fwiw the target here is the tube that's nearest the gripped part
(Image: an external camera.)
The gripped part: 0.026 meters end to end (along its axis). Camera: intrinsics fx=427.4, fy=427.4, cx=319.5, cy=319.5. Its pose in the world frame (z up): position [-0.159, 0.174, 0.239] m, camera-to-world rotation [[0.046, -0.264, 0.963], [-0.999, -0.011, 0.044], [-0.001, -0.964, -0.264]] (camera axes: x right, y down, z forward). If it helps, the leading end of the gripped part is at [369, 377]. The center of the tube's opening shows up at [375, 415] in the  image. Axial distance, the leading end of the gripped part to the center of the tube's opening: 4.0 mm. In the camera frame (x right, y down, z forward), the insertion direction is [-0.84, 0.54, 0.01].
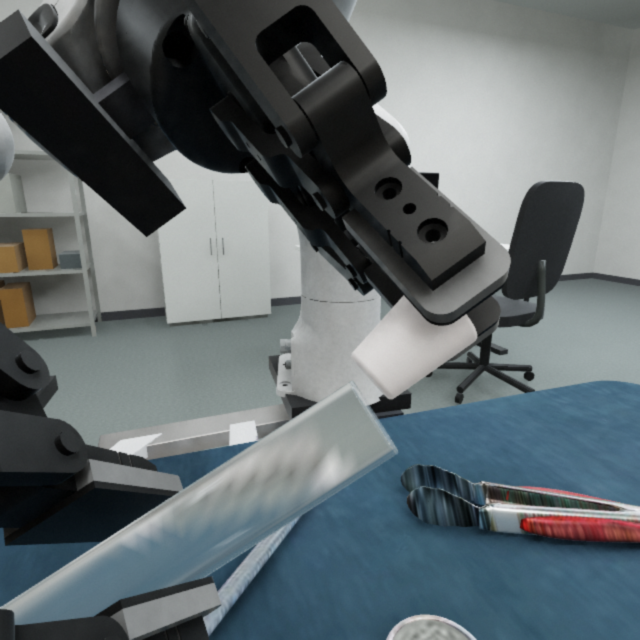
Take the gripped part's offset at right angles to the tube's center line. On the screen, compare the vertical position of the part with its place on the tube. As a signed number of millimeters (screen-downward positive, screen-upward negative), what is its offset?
-8.5 mm

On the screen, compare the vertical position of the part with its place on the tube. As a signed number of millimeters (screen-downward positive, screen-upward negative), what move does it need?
+8.5 mm

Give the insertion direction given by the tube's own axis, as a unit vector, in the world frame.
[-0.17, 0.83, -0.53]

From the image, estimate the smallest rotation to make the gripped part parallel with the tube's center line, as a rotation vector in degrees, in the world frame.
[8, -1, -5]

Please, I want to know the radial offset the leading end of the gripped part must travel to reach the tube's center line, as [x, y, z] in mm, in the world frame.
[-1.0, -4.8, -7.4]

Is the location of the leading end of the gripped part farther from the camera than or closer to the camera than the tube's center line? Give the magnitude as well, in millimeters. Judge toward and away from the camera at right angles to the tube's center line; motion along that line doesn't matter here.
Hard to tell from this view: probably between 17.0 mm closer and 7.0 mm farther. A closer look or another angle would help.

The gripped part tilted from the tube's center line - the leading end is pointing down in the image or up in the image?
down
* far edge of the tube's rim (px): [375, 413]
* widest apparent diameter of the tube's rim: 76 px
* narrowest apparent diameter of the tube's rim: 2 px
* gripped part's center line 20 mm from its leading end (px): [428, 325]
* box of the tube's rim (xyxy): [355, 384, 396, 448]
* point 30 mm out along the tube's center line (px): [475, 350]
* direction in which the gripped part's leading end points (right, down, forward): [-0.75, 0.66, -0.05]
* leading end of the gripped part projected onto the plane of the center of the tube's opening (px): [356, 386]
